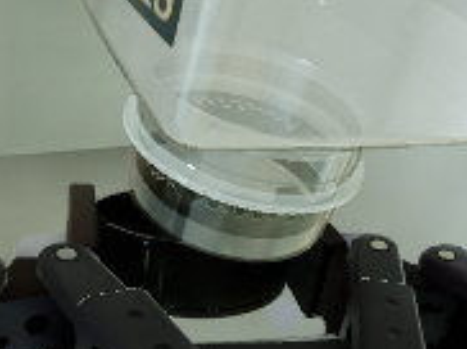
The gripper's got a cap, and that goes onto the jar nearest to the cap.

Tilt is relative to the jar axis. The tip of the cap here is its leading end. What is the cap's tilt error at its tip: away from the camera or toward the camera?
The tip is off by 19° away from the camera.

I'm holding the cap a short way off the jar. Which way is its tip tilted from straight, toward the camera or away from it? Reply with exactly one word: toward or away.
away

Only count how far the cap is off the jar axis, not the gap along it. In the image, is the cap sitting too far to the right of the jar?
No

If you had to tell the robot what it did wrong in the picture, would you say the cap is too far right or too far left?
I'd say it's too far left.

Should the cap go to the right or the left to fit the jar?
It should go to the right.

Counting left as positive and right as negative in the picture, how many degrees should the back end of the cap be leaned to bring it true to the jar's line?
12°

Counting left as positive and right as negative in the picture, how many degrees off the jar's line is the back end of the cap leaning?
-12°

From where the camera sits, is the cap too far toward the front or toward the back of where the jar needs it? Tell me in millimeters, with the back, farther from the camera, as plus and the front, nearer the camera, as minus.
+13 mm
